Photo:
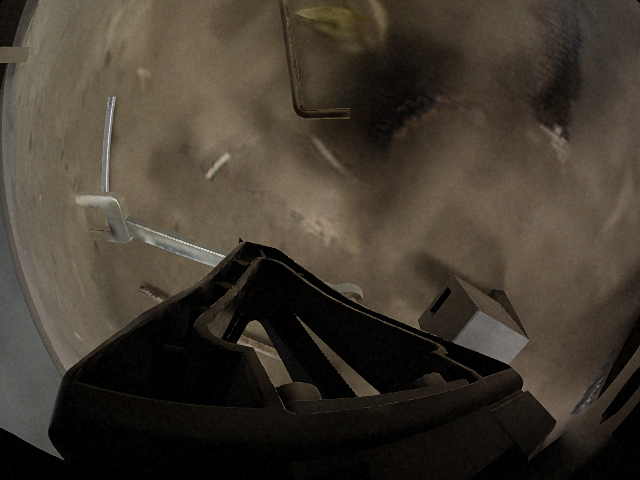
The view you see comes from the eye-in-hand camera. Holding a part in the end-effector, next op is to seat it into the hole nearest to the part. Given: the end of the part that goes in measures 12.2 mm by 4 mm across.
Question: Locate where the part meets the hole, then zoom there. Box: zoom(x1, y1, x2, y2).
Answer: zoom(290, 260, 460, 430)
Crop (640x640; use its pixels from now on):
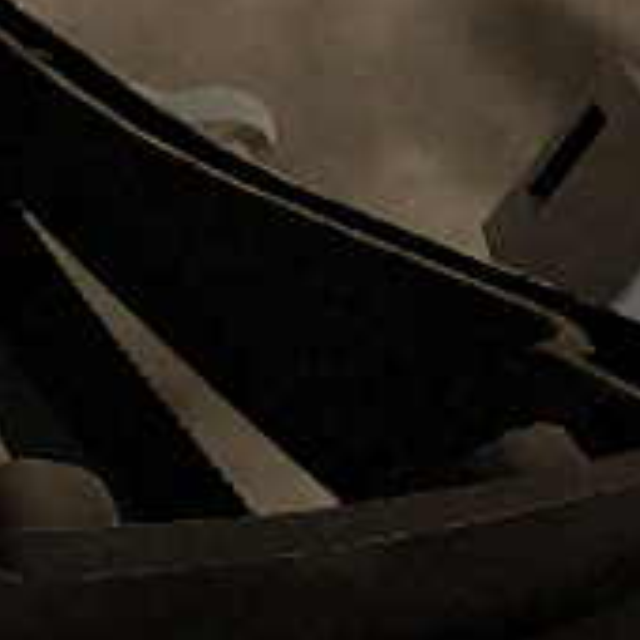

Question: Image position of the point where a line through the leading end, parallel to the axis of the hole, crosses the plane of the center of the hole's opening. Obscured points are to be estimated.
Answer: (516, 285)

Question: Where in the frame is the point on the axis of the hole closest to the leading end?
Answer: (326, 25)

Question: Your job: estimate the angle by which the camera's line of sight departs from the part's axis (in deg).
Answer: 62

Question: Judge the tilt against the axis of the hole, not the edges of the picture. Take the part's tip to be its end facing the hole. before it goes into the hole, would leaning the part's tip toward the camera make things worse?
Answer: no

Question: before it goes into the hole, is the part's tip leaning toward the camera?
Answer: no

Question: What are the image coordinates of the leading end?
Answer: (264, 159)

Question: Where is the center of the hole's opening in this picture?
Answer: (565, 157)

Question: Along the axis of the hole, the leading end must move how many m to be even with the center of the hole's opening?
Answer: 0.0320 m

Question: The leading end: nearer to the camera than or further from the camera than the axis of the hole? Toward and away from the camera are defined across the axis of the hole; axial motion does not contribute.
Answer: nearer

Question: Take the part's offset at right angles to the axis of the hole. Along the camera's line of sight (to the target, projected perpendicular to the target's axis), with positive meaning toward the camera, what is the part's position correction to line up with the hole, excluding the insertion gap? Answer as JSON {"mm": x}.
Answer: {"mm": -3.7}

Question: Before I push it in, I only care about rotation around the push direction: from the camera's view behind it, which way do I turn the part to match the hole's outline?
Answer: Counterclockwise

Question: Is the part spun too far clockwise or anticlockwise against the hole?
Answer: clockwise

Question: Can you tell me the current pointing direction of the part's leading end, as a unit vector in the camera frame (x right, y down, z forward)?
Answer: [0.91, 0.32, 0.28]

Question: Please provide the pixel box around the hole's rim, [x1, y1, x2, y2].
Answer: [525, 99, 608, 214]
